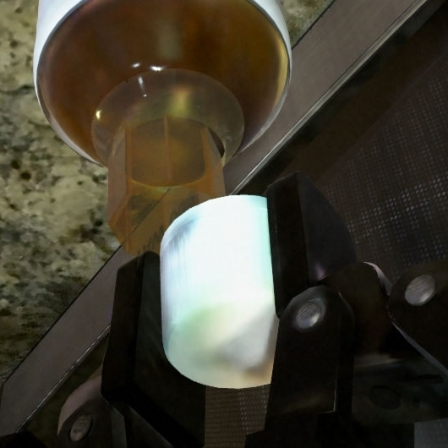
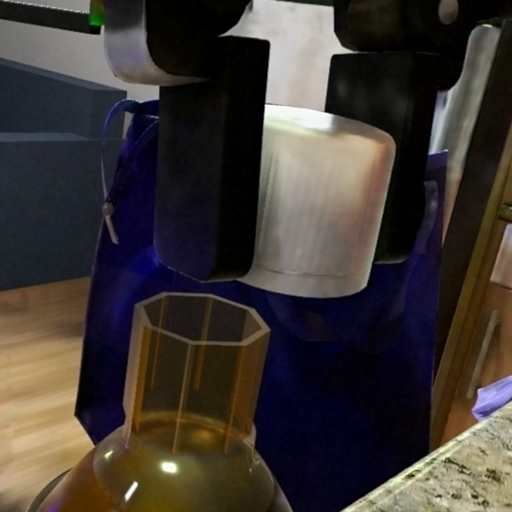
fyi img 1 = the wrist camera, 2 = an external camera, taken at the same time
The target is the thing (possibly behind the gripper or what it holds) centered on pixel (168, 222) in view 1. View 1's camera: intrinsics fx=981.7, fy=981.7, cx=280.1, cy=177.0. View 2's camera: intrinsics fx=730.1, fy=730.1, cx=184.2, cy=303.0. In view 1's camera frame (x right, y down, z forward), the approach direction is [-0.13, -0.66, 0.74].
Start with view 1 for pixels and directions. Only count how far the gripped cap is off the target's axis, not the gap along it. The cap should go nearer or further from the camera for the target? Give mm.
Further, 3 mm.

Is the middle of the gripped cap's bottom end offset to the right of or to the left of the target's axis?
right

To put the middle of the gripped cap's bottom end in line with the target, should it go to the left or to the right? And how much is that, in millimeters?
13 mm left

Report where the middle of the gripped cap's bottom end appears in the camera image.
(235, 247)

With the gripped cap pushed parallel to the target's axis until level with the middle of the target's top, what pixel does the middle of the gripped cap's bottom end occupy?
(230, 207)

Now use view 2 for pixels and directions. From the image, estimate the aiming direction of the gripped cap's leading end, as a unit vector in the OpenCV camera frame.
[-0.14, 0.90, 0.41]

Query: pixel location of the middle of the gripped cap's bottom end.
(283, 261)

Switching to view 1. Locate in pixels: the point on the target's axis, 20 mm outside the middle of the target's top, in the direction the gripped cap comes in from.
(173, 293)

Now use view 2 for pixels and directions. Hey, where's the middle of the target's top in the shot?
(201, 316)

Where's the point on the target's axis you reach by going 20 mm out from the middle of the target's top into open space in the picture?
(218, 211)

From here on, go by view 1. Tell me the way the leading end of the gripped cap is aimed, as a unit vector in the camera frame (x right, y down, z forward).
[-0.13, -0.69, 0.71]

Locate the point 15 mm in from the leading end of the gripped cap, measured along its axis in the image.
(243, 306)

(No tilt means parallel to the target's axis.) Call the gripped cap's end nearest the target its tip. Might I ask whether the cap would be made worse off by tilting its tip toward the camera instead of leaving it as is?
Yes

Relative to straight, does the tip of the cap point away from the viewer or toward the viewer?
toward

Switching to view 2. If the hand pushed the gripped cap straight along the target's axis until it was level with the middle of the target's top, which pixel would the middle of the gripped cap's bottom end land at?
(272, 321)

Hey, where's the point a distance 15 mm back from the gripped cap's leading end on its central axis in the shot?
(300, 181)

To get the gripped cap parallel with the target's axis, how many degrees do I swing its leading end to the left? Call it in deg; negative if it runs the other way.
-1

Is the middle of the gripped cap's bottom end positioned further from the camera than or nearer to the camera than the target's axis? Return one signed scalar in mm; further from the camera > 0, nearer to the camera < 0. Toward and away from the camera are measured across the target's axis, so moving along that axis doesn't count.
4
